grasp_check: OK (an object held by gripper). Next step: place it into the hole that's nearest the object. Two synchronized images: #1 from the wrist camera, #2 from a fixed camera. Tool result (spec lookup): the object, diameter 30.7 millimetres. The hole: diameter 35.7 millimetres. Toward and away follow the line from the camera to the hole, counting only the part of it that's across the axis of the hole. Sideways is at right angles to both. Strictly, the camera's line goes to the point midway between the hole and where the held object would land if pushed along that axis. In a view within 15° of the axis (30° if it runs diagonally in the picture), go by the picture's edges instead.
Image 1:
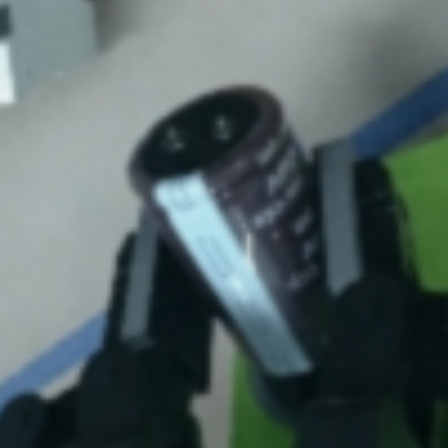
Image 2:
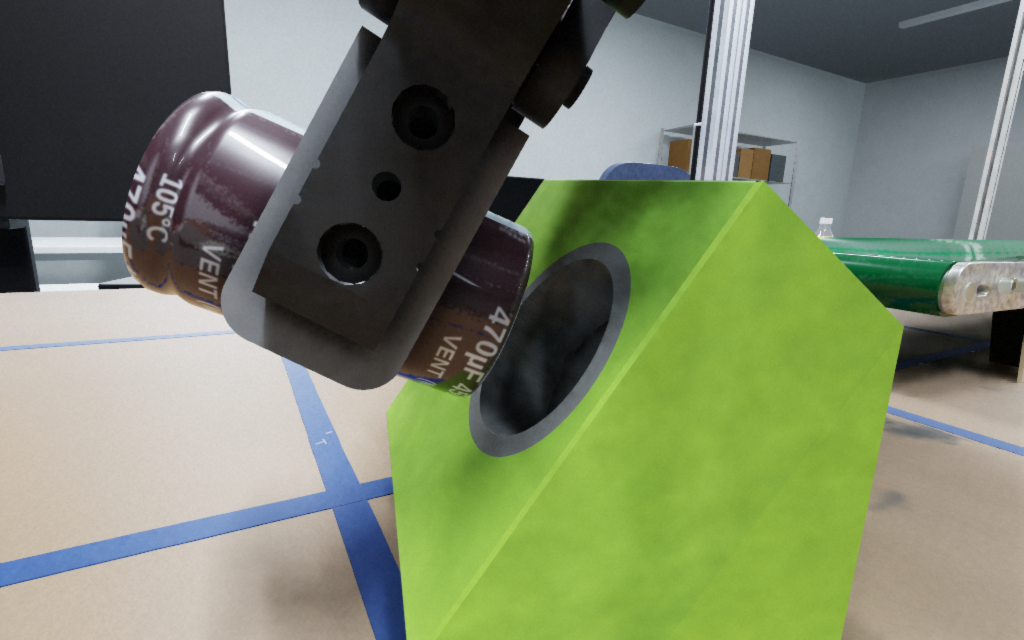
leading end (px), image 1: (305, 319)
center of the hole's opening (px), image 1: (328, 339)
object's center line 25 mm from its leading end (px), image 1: (256, 235)
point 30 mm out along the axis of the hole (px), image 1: (254, 271)
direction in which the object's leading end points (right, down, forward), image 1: [0.38, 0.71, 0.59]
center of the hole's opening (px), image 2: (539, 342)
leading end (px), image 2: (496, 314)
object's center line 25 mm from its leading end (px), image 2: (354, 257)
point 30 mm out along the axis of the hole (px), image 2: (394, 249)
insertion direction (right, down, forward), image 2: [0.78, 0.51, 0.38]
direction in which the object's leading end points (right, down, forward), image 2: [0.90, 0.36, 0.23]
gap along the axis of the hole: 1.0 cm
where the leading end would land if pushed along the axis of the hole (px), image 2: (540, 342)
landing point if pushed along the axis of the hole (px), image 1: (327, 340)
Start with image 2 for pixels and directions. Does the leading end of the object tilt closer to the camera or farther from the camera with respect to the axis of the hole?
closer
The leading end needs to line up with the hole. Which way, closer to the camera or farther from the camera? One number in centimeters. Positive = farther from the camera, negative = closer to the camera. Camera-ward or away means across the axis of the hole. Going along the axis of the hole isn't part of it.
0.0
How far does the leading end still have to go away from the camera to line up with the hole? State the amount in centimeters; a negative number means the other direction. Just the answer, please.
0.0
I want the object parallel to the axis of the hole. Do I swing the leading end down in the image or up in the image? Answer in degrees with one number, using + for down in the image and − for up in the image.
+11
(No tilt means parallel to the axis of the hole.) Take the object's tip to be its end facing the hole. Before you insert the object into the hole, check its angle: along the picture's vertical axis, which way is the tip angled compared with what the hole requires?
Up
